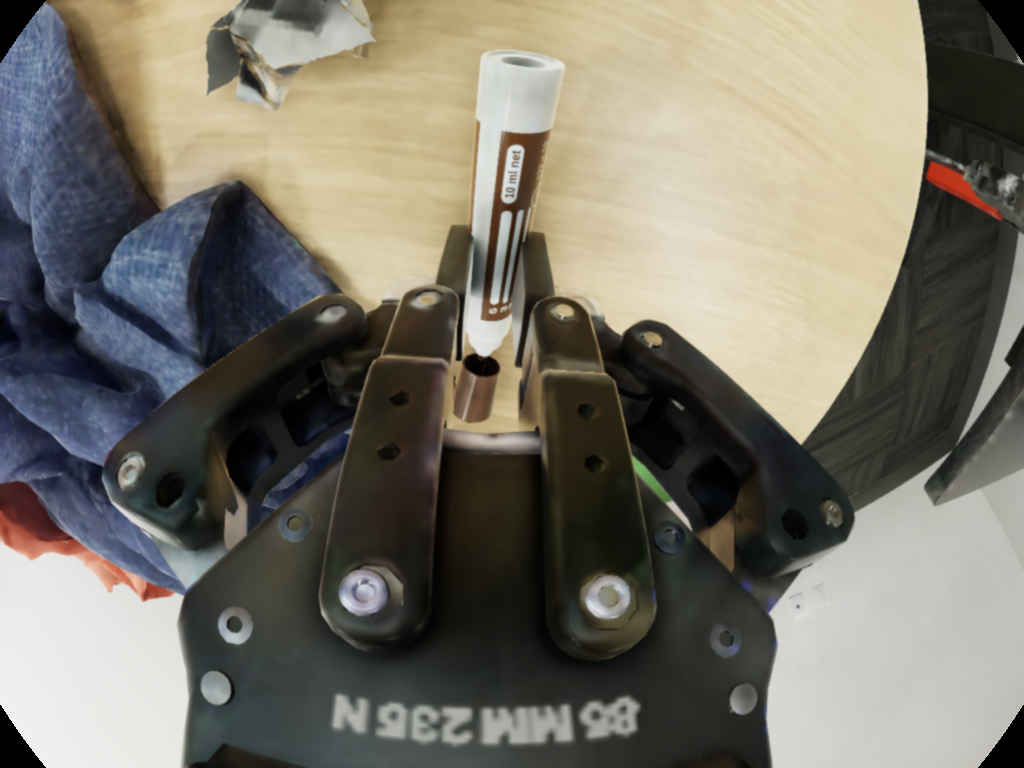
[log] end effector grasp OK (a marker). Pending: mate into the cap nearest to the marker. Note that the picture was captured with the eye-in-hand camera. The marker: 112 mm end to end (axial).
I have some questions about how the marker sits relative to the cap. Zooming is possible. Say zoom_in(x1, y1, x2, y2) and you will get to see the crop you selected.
zoom_in(430, 280, 550, 400)
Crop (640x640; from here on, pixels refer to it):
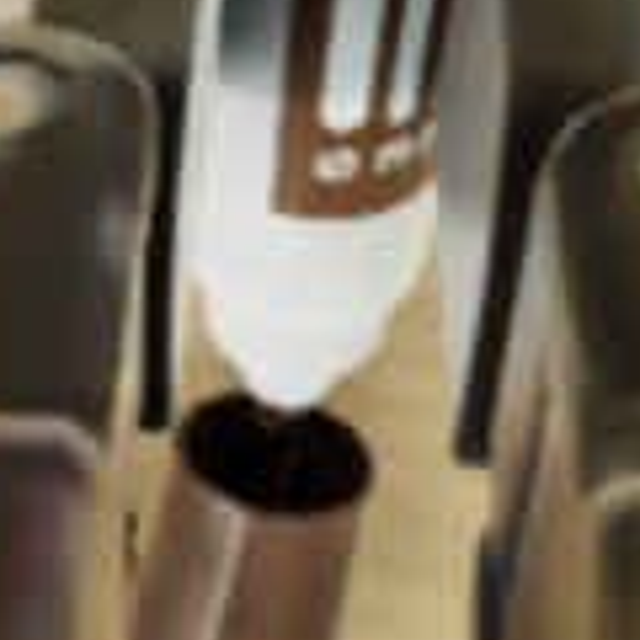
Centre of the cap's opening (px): [275, 452]
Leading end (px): [286, 420]
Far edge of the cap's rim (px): [289, 398]
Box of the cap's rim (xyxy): [182, 393, 366, 514]
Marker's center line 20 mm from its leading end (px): [307, 247]
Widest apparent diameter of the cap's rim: 189 px
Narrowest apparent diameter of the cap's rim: 114 px
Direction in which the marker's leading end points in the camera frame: [-0.12, 0.53, 0.84]
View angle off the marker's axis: 36°
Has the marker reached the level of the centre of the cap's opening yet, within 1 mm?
Yes
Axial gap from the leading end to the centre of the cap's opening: 0.9 mm
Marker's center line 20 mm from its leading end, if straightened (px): [347, 194]
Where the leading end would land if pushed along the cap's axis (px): [284, 429]
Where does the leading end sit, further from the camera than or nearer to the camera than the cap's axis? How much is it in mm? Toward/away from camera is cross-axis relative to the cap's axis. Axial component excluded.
3.0 mm further
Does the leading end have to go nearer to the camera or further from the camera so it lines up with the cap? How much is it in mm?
3.0 mm nearer
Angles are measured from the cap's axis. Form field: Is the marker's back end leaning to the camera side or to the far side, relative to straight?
The back end leans 18° to the camera side.
